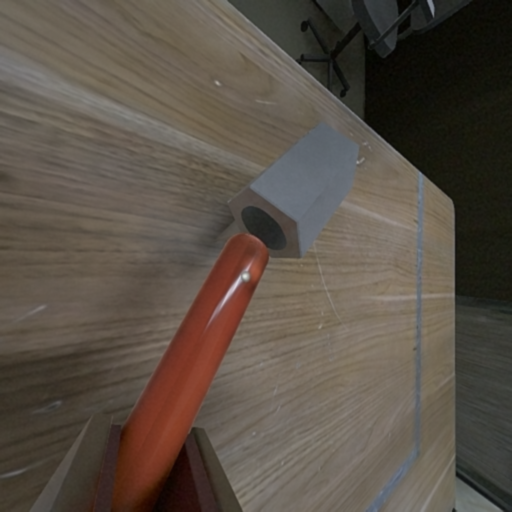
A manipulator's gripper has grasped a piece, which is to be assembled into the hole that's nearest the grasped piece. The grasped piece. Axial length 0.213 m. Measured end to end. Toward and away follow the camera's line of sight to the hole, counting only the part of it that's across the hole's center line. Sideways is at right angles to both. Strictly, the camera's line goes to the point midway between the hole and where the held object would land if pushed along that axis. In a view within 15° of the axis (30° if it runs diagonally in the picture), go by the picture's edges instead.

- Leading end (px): [254, 239]
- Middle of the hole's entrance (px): [262, 230]
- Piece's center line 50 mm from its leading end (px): [163, 417]
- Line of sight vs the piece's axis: 63 deg
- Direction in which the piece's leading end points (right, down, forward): [0.40, -0.83, 0.38]
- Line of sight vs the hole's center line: 60 deg
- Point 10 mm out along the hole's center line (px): [245, 249]
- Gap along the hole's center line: 6.2 mm
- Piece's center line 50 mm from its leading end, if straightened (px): [119, 387]
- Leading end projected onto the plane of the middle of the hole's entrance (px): [265, 227]
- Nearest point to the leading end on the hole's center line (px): [252, 241]

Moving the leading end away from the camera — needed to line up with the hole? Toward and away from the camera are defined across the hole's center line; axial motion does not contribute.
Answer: Yes

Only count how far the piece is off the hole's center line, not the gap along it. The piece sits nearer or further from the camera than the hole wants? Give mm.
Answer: Nearer, 2.5 mm.

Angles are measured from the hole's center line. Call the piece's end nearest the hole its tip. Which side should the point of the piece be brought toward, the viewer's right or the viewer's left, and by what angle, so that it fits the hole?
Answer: The viewer's right, 14°
